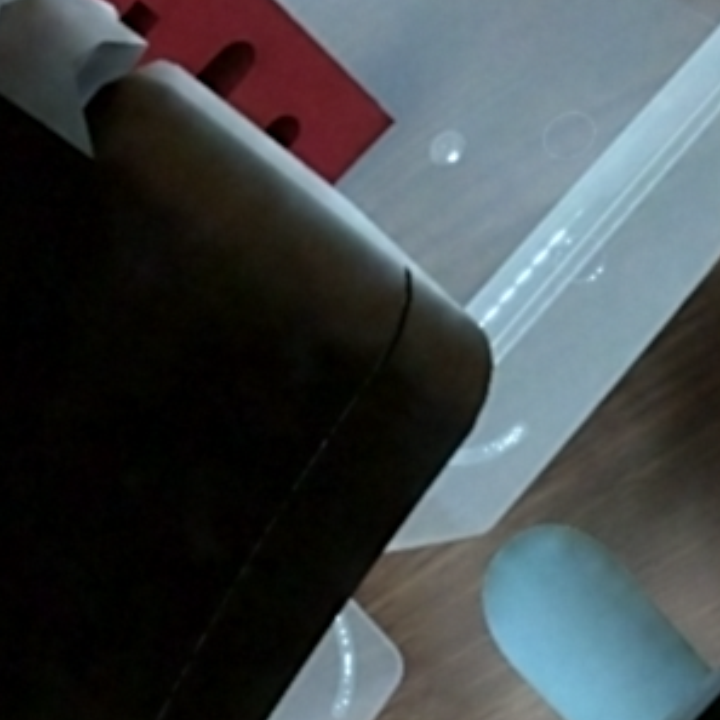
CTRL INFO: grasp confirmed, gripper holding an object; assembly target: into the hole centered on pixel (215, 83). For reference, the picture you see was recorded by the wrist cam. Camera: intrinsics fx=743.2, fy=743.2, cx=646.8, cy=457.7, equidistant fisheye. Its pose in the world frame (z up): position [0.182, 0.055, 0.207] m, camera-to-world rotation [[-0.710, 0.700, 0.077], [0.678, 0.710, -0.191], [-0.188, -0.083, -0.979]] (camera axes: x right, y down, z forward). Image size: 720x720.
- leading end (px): (505, 545)
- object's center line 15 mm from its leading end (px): (571, 619)
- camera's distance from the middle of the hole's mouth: 20.4 cm
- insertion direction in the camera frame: [-0.68, -0.71, 0.19]
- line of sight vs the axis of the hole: 35 degrees
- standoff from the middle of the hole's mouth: 141 mm
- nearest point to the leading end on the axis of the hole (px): (574, 500)
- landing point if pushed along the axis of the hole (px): (159, 95)
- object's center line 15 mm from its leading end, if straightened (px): (571, 620)
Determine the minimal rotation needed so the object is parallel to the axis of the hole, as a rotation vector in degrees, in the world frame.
[-5, 0, -2]
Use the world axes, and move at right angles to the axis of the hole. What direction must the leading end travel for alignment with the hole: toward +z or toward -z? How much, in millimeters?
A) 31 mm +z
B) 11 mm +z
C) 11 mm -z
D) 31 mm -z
C
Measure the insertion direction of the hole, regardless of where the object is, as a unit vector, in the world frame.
[0.00, -1.00, 0.00]
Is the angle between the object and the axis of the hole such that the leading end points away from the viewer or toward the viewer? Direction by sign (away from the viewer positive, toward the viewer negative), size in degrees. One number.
5
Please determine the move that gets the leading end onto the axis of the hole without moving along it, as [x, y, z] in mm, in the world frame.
[-10.4, 0.0, -11.2]
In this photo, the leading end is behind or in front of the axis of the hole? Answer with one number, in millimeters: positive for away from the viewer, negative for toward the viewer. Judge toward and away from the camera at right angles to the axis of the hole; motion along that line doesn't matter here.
-8
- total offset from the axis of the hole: 15 mm
